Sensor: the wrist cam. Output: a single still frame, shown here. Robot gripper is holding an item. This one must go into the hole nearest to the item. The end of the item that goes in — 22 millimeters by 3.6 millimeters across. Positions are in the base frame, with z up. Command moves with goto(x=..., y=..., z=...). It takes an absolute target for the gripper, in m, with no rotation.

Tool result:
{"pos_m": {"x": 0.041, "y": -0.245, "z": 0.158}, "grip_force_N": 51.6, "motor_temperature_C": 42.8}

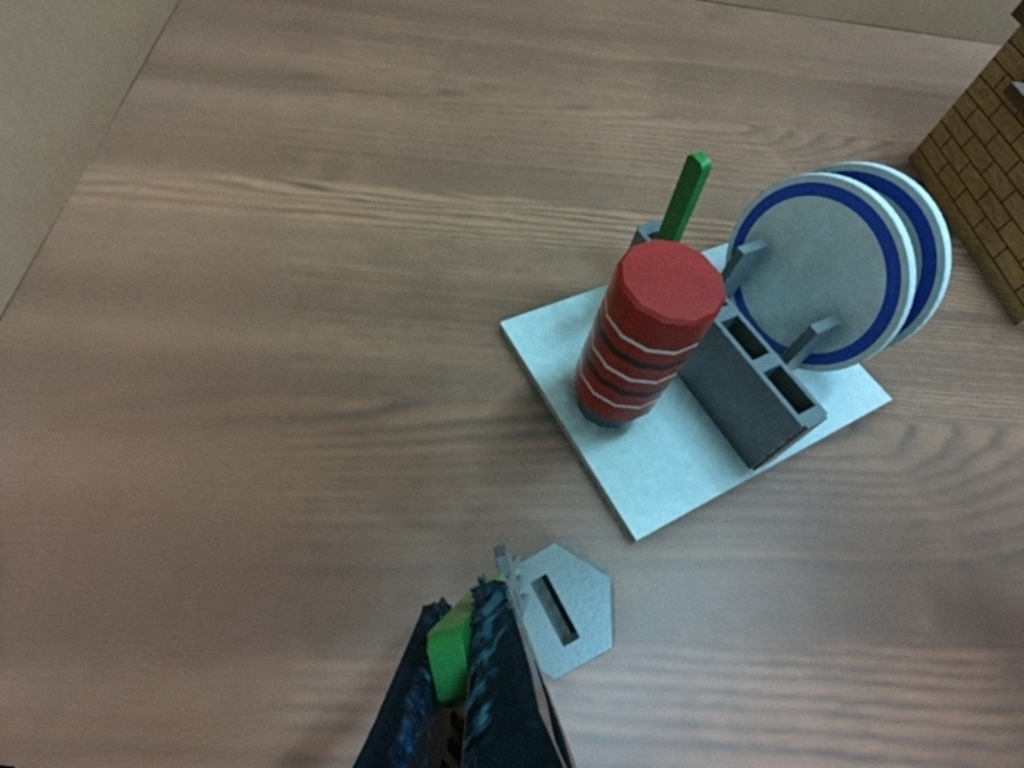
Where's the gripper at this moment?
{"x": 0.041, "y": -0.245, "z": 0.158}
